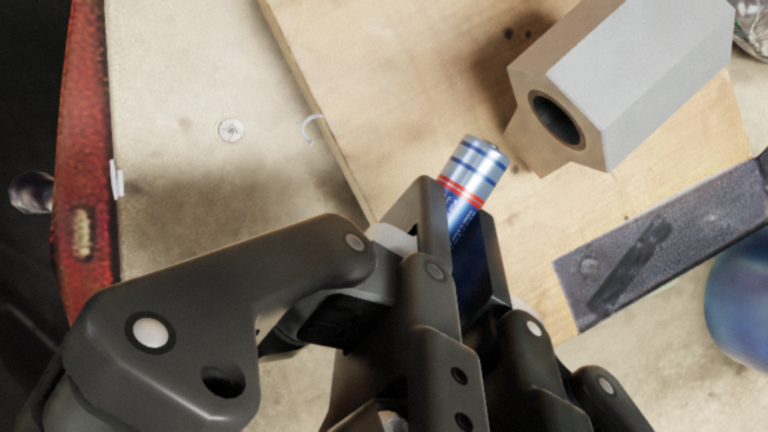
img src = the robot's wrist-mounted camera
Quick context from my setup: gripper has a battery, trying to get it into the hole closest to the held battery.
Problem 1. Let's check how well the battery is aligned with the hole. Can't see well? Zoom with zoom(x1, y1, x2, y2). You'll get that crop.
zoom(390, 0, 640, 250)
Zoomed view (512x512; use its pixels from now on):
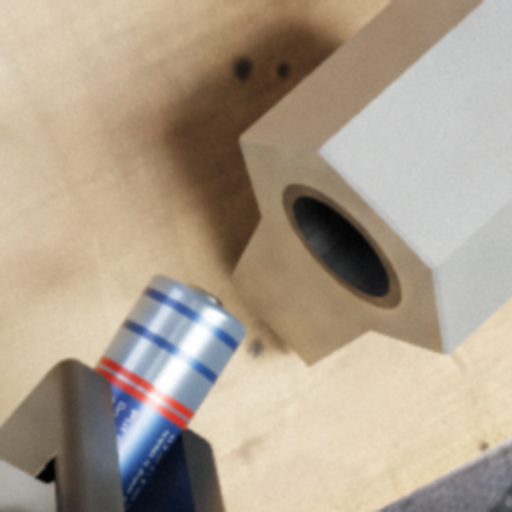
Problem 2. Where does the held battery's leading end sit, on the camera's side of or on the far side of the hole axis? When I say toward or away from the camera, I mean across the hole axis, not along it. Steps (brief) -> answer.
Leading end at [206, 293], hole at [340, 247]
Gap along the axis ≈ 17.7 mm
Pushed straight in, it lands at [309, 200]
Its miss has a component of 8.8 px towards the camera
Scale that way ≈ 2.83 px/mm
Offset = 8.8 / 2.83 = 3.1 mm
Answer: camera's side
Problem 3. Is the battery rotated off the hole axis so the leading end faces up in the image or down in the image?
up
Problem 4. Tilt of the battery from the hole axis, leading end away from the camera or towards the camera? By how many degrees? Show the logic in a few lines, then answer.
If it were straight, the battery would be seen about 75° from end-on
It's seen about 83° from end-on
Its tail end leans 83 - 75 = 8° away from the camera, so its leading end points towards the camera
Answer: towards, 8 degrees
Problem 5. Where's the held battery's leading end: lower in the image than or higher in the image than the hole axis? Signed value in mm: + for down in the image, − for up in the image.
-7.0
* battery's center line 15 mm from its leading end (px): [141, 395]
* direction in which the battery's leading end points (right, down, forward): [0.53, -0.84, -0.05]
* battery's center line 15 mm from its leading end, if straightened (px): [117, 373]
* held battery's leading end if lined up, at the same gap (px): [239, 338]
